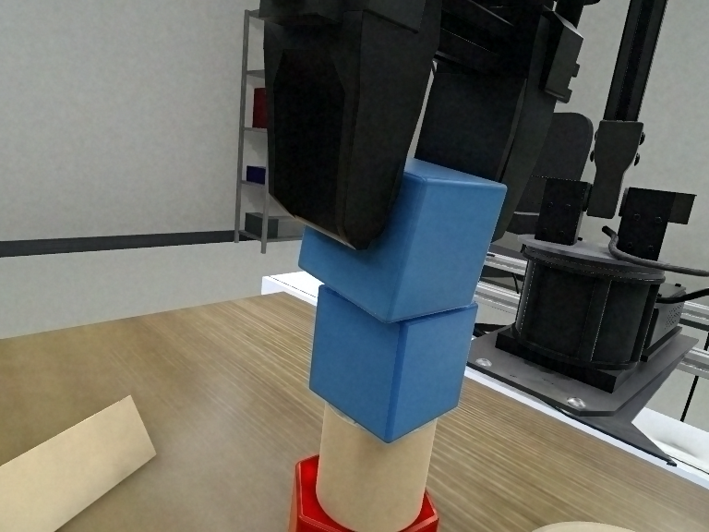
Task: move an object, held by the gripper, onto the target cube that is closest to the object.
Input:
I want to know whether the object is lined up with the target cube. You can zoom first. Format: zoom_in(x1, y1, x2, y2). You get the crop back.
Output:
zoom_in(240, 40, 590, 390)
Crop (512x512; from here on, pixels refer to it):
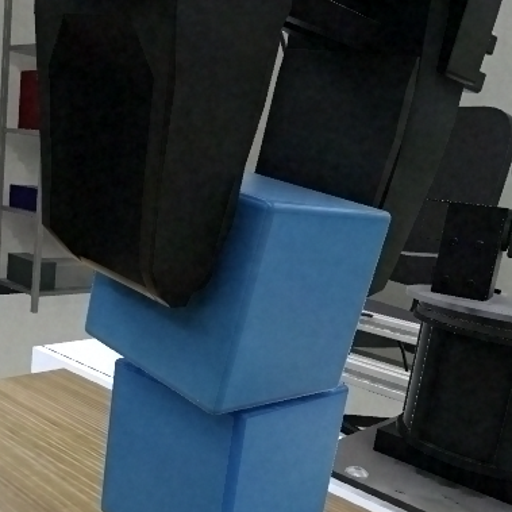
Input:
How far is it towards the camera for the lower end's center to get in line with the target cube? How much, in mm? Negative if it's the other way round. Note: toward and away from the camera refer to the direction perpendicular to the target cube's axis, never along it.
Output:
-5
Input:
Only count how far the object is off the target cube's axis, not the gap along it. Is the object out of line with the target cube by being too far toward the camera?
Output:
Yes
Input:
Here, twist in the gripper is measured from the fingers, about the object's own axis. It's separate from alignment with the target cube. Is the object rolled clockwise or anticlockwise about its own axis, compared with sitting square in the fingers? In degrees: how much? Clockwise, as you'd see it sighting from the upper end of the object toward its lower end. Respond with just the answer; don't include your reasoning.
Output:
0°
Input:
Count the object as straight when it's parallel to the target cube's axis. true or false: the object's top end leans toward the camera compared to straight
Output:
true
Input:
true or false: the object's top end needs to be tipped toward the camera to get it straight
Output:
false
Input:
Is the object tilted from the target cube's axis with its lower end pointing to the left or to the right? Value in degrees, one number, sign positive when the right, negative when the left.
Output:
-6
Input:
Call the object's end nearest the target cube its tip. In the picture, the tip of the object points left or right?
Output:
left
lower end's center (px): (210, 361)
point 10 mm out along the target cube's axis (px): (239, 313)
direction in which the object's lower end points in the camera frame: [-0.20, 0.93, 0.32]
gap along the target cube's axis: 3 mm
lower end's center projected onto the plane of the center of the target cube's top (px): (208, 376)
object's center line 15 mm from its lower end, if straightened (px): (222, 268)
